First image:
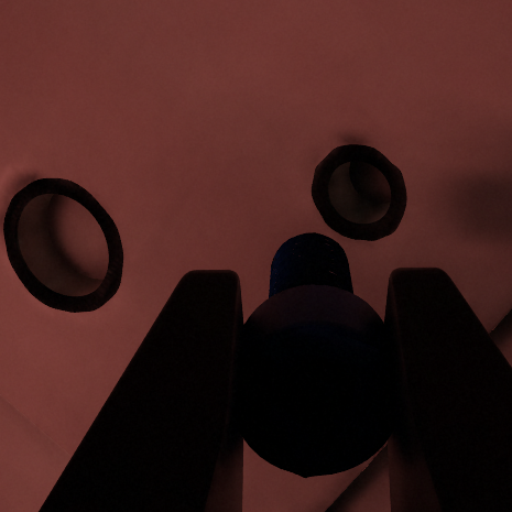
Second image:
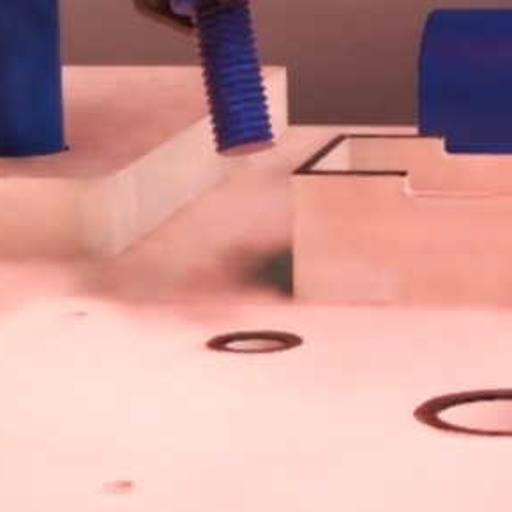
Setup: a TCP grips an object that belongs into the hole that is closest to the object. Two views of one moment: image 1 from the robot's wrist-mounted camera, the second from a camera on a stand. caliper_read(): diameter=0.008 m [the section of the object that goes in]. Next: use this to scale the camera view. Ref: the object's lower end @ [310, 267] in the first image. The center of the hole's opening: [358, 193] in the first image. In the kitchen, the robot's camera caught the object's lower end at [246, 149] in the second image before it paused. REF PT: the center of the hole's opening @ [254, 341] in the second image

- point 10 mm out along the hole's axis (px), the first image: [334, 216]
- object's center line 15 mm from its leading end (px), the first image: [312, 328]
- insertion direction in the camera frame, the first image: [0.35, -0.28, 0.89]
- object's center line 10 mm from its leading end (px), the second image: [232, 75]
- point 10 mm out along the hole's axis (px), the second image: [252, 268]
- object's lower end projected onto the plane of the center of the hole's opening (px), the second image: [250, 337]
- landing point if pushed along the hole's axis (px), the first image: [376, 198]
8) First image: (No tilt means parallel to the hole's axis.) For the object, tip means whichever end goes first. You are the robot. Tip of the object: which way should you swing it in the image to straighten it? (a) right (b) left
a
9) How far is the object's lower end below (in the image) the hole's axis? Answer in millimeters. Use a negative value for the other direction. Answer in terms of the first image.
+0.4
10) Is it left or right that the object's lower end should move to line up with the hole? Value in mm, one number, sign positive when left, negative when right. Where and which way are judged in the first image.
+2.5
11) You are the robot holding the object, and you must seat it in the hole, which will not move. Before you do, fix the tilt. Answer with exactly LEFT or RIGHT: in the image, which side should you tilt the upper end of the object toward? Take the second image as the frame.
RIGHT
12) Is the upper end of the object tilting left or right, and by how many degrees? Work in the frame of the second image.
Left, 9 degrees
